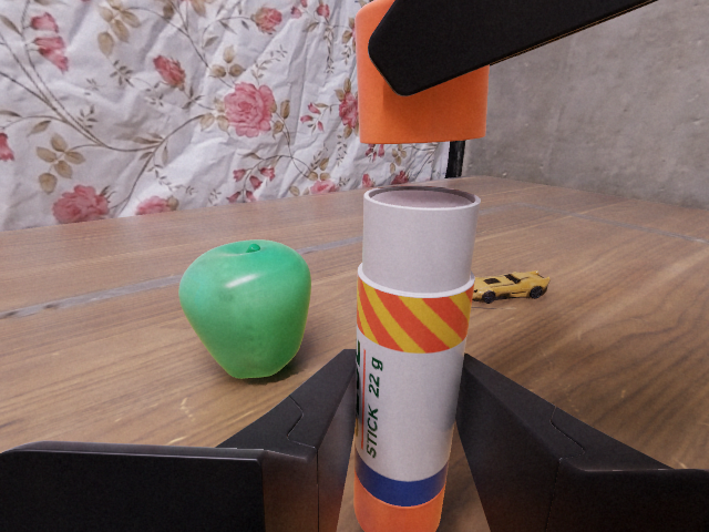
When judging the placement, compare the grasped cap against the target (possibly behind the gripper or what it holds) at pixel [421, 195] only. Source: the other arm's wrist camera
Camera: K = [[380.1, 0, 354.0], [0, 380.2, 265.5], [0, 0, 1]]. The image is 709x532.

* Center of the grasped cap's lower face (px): (420, 139)
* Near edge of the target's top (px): (420, 208)
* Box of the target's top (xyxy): [364, 185, 479, 208]
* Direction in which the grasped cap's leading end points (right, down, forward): [0.06, 0.93, 0.36]
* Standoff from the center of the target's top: 11 mm
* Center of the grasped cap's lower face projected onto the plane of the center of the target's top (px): (416, 188)

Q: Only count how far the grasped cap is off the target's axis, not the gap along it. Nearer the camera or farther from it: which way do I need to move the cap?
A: Nearer the camera.
